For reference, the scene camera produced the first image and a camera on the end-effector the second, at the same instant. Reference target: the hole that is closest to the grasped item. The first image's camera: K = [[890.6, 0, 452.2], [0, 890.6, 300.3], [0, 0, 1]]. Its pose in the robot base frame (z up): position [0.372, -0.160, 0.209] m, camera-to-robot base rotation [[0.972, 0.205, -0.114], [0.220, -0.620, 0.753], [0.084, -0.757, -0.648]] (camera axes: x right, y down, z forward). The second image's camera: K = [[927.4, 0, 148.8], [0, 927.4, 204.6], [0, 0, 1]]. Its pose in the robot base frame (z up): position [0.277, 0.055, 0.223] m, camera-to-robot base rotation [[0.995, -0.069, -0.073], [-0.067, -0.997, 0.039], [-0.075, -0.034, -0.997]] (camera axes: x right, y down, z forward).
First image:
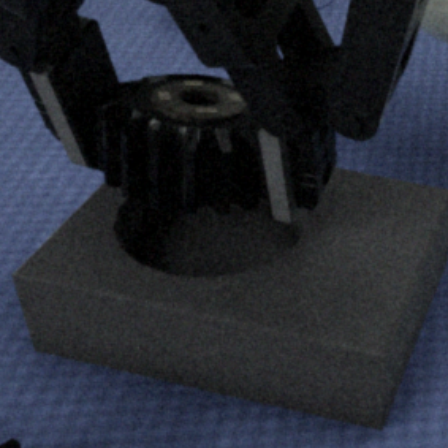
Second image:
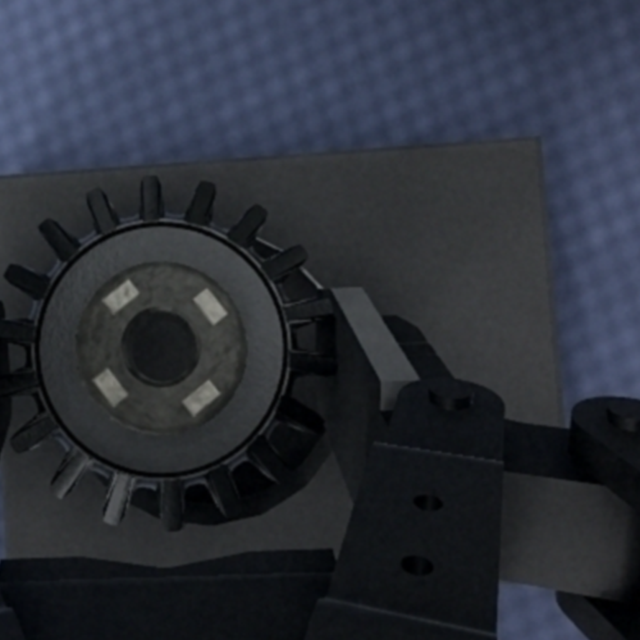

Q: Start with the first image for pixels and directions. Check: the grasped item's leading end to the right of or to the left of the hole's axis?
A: left
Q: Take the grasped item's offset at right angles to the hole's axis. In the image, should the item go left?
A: No
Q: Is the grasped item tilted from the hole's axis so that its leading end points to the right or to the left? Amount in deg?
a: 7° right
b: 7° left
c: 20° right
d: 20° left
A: b
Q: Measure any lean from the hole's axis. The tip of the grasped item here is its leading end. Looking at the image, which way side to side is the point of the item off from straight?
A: Left
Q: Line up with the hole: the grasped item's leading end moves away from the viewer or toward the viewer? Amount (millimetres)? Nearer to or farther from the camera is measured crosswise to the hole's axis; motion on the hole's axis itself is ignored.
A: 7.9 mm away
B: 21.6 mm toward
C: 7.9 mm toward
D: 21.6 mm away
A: C
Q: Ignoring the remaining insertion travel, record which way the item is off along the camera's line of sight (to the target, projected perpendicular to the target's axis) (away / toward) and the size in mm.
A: Away, 7.9 mm
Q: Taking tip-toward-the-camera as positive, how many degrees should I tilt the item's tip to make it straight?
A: -6 degrees
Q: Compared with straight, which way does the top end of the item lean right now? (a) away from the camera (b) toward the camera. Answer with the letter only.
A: a
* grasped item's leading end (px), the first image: [198, 172]
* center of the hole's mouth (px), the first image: [212, 218]
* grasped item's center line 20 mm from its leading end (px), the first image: [199, 106]
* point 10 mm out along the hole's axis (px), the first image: [209, 188]
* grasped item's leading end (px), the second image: [162, 351]
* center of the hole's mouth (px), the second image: [201, 374]
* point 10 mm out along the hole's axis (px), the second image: [200, 383]
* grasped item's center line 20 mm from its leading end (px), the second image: [161, 347]
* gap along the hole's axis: 10.4 mm
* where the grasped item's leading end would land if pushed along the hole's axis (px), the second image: [165, 344]
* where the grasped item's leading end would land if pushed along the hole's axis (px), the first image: [201, 203]
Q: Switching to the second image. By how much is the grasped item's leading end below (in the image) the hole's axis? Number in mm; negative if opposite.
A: -5.4
